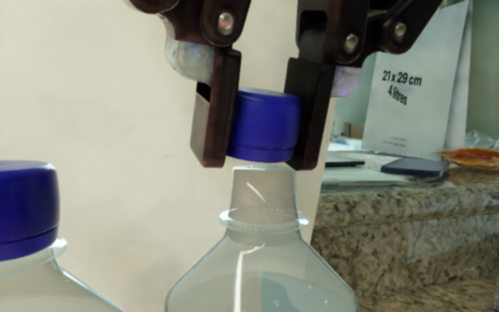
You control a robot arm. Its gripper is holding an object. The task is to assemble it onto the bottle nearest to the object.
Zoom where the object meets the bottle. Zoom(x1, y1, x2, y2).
zoom(190, 50, 330, 190)
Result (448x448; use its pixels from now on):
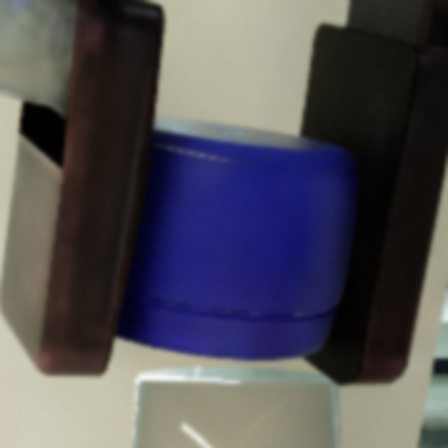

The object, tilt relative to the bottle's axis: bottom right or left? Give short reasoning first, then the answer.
Bottom at (198, 325)
20 mm back along its center line: (224, 148)
If it were straight, that would be at (202, 145)
The difference has a component of 23.0 px right
At about 9.17 px/mm, that's 23.0 / 9.17 = 2.5 mm
Its rear end leans asin(2.5 / 20) = 7° that way, so its bottom points left
=> Left

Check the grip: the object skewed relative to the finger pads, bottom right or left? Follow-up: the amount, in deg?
0°

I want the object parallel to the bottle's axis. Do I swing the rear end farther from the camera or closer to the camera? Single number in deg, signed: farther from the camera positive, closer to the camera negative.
8
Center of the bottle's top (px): (238, 378)
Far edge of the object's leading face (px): (203, 299)
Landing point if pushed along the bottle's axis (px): (197, 379)
